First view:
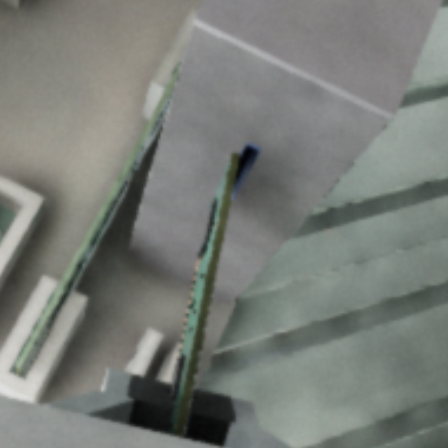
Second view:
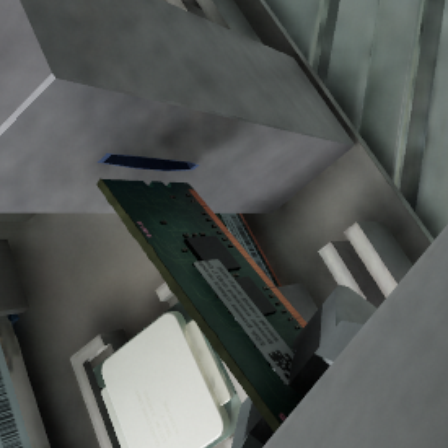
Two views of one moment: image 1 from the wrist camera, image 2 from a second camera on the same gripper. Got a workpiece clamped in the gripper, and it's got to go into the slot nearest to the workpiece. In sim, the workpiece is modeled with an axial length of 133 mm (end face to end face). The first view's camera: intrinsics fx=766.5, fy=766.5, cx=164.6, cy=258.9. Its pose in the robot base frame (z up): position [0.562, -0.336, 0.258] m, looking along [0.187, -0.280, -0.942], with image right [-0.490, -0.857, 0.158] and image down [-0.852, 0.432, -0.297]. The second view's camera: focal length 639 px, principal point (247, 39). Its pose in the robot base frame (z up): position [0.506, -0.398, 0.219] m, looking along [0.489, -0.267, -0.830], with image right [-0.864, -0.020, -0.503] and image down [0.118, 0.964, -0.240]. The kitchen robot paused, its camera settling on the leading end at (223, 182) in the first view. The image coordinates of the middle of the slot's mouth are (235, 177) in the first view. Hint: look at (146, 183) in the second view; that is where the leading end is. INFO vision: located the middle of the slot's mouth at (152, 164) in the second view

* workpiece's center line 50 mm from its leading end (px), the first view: (179, 393)
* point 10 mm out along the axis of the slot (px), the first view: (219, 212)
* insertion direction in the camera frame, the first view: [0.42, -0.84, 0.34]
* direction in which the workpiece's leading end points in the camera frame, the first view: [0.21, -0.92, 0.34]
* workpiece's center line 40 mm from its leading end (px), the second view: (253, 320)
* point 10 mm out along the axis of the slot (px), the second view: (170, 199)
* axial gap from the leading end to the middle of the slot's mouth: 4 mm
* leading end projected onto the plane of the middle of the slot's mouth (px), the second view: (139, 168)
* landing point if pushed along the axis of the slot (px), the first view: (229, 168)
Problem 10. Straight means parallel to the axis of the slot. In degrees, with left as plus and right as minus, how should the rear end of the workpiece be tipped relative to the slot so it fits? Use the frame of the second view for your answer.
+10°
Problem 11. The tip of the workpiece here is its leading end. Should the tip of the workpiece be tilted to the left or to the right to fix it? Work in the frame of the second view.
The tip should be tilted to the right.
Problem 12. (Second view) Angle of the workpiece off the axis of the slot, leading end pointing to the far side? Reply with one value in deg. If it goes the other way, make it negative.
8
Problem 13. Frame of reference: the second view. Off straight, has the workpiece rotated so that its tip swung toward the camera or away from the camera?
Away from the camera
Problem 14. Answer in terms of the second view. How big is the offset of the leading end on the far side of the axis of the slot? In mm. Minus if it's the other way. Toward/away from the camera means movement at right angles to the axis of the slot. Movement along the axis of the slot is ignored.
-1
